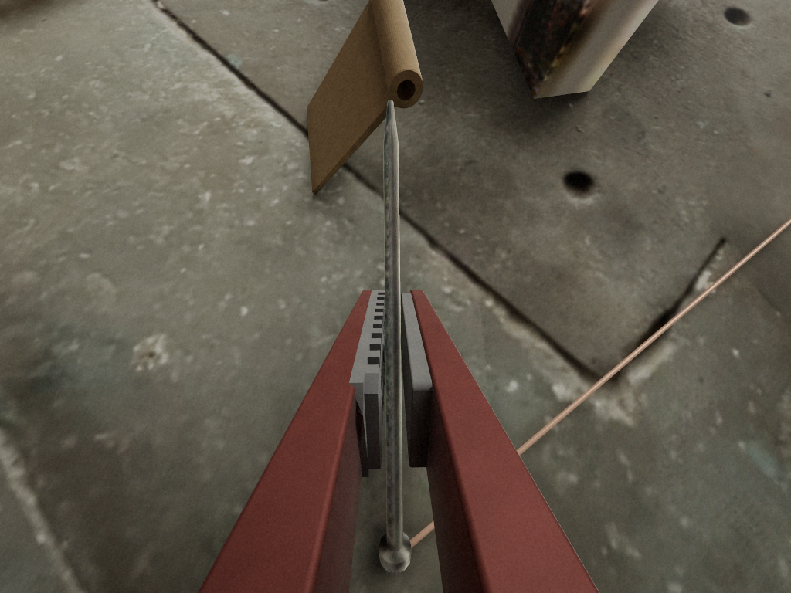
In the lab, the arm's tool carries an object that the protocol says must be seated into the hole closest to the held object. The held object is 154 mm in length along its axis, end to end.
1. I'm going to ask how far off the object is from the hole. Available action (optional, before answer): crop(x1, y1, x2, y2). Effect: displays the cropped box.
crop(320, 50, 460, 190)
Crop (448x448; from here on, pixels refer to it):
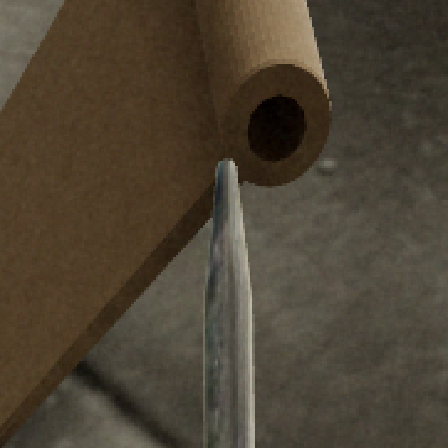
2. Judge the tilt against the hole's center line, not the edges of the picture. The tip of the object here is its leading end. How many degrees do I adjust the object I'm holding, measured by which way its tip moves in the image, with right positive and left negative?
-11°
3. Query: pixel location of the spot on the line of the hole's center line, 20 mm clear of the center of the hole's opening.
x=308, y=277
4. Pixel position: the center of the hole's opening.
x=276, y=129
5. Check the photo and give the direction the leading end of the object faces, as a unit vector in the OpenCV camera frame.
[-0.01, -1.00, -0.01]
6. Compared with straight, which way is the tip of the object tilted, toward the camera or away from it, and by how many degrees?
Toward the camera, 13°
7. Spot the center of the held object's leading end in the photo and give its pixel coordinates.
x=226, y=167
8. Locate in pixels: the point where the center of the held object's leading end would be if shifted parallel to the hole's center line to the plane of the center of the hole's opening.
x=220, y=136
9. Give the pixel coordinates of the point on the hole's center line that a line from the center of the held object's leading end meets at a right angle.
x=283, y=160
